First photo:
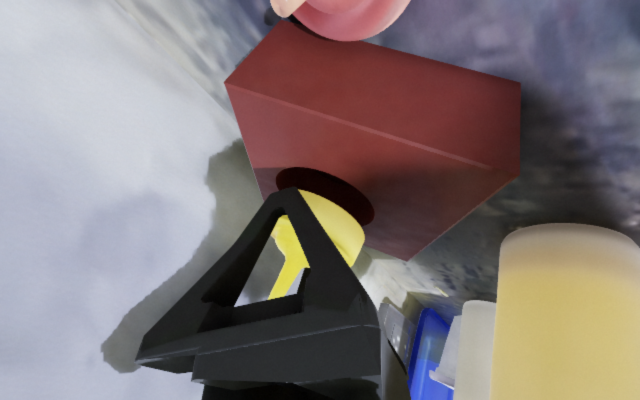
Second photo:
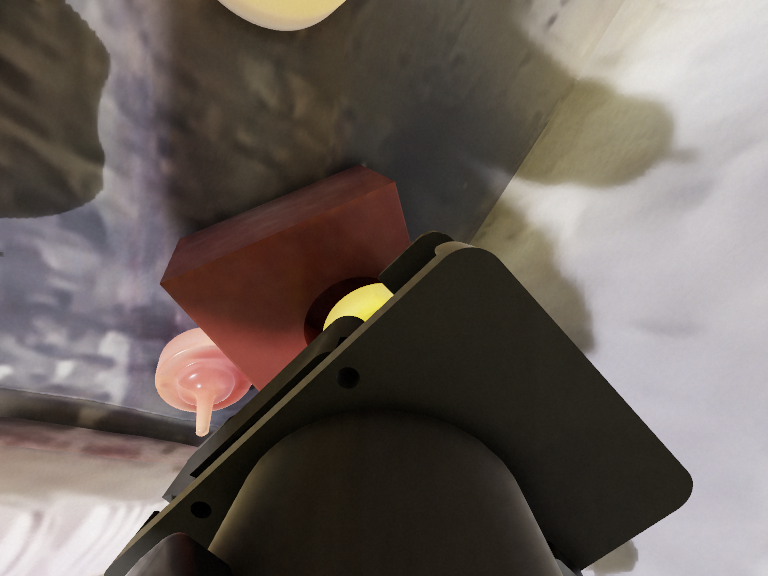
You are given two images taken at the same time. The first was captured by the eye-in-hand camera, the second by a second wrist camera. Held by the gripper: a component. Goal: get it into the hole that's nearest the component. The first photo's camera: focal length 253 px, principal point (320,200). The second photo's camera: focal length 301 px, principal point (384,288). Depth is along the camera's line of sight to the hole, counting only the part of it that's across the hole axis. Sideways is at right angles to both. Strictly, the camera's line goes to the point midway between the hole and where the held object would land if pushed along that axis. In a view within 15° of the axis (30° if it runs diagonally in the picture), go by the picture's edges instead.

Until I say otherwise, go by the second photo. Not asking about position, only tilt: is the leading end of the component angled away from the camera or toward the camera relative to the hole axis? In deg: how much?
Toward, 4.2 degrees

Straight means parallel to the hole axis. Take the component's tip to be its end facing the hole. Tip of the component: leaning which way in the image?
Right
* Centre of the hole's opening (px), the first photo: (323,200)
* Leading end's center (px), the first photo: (318,220)
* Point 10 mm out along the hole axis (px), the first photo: (316,215)
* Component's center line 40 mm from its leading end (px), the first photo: (282,284)
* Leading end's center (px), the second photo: (373,327)
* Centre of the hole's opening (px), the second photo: (356,324)
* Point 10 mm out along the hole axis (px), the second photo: (362,335)
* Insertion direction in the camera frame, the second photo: [-0.38, -0.48, 0.79]
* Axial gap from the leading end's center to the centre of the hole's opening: 9 mm
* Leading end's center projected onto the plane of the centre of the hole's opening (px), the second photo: (367,317)
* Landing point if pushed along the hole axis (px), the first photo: (324,207)

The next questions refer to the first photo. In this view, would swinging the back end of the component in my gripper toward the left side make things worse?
Yes

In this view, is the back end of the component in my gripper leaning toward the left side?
Yes
